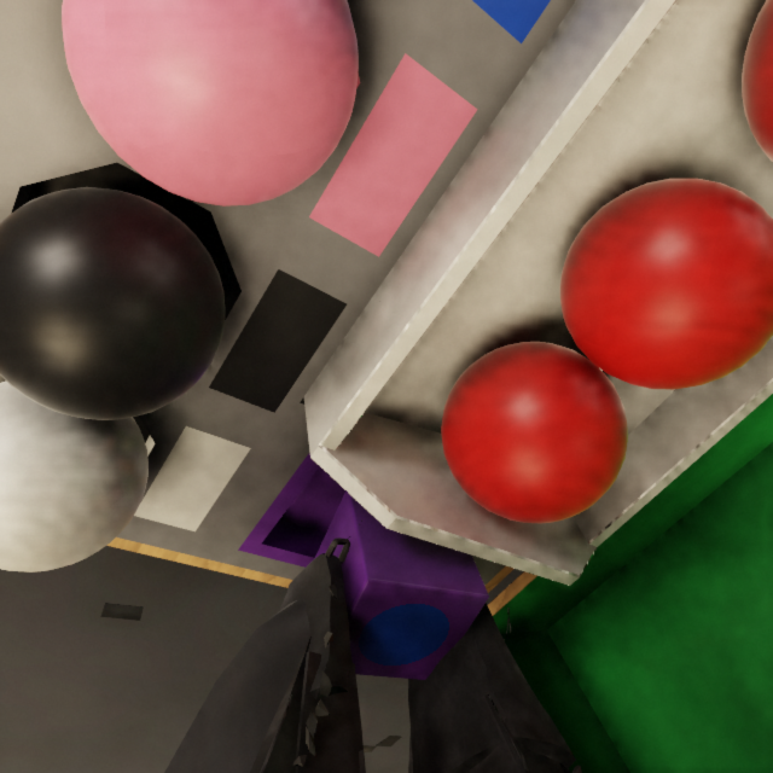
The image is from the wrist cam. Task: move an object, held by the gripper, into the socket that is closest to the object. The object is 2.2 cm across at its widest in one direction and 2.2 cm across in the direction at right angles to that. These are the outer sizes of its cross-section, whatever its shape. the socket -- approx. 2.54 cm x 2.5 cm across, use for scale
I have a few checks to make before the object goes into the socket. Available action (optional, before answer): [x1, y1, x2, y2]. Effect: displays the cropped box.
[180, 300, 600, 720]
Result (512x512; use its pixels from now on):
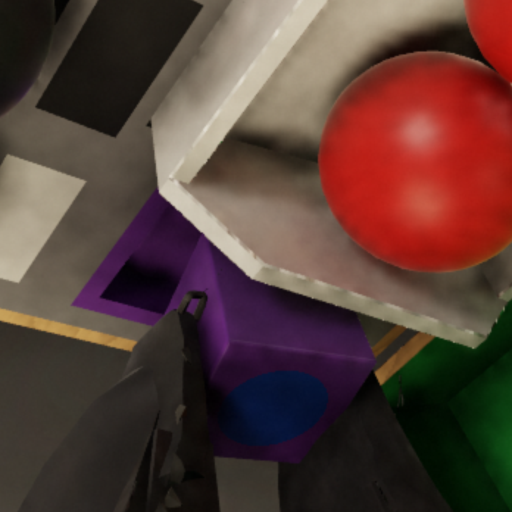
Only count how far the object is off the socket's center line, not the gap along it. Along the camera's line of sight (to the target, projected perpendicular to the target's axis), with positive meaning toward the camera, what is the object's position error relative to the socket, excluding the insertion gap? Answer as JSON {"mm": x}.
{"mm": 2.5}
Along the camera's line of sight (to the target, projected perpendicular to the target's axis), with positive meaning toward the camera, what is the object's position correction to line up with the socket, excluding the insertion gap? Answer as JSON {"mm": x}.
{"mm": -2.5}
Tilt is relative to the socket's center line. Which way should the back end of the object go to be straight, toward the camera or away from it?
Away from the camera, by 6°.
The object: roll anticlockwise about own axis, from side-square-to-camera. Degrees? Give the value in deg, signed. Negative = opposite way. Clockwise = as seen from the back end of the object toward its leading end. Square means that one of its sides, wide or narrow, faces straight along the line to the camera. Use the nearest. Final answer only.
-33
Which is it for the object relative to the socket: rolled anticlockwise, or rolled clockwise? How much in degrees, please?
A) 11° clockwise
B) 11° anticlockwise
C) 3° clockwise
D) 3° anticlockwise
B
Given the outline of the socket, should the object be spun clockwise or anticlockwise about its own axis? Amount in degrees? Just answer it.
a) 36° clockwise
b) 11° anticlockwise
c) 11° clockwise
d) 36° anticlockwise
c
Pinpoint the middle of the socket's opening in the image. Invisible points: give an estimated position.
(200, 270)
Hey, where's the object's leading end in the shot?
(243, 290)
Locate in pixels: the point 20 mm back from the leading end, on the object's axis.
(270, 396)
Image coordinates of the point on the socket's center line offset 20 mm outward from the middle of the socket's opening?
(216, 374)
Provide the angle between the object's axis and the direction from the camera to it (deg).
46°
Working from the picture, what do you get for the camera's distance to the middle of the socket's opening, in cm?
12.4 cm
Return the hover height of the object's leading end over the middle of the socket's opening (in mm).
8.1 mm
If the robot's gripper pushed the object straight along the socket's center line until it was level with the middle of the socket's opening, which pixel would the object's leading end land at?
(235, 252)
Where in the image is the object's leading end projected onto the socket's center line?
(206, 308)
